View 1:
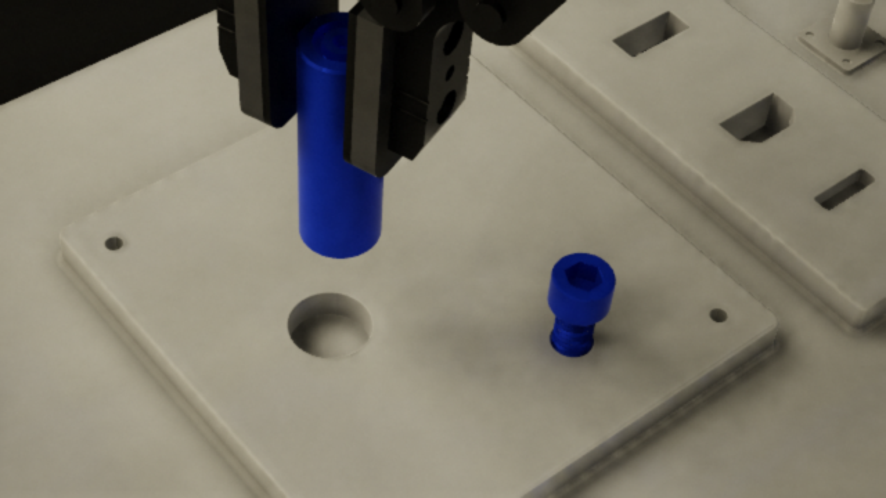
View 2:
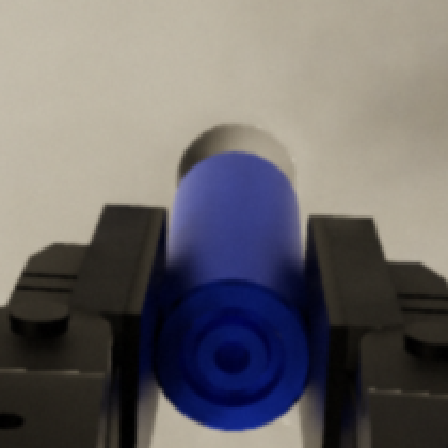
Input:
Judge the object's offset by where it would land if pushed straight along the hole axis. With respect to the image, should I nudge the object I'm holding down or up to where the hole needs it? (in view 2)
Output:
down
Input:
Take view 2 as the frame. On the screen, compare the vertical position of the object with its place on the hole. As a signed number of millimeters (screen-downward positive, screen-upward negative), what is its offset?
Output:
-3 mm
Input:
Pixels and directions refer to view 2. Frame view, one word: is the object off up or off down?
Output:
up
